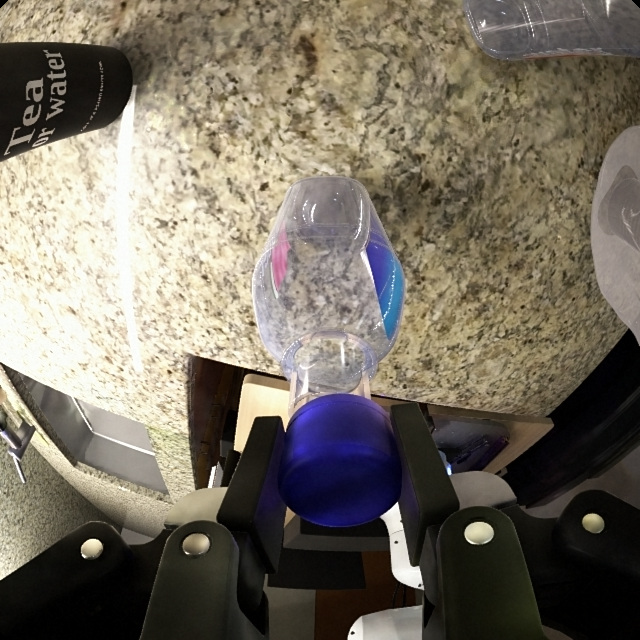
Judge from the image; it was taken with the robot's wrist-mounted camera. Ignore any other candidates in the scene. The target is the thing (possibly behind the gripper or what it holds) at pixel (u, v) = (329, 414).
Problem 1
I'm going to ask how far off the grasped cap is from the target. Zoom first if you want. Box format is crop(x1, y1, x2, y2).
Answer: crop(250, 320, 470, 540)
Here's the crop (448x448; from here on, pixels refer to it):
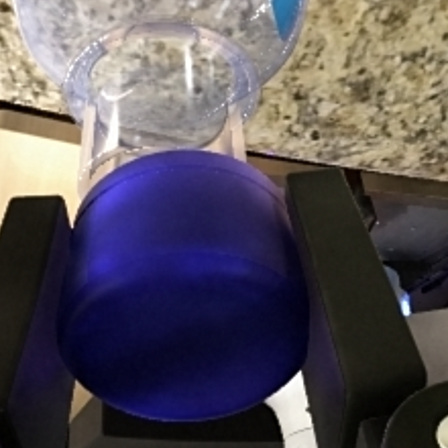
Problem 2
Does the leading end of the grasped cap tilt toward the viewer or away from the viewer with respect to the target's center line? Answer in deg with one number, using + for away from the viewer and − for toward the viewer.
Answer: 22
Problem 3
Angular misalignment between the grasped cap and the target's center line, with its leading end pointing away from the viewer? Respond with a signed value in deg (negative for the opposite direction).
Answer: 22
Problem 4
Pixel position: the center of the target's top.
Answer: (162, 192)
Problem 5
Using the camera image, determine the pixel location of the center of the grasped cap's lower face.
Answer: (183, 242)
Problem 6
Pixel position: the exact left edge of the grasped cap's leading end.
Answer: (72, 242)
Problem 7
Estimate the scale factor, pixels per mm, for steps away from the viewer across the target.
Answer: 3.7
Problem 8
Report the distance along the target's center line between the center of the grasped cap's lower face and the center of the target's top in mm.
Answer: 8 mm
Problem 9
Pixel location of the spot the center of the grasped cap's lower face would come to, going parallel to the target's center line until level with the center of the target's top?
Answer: (182, 193)
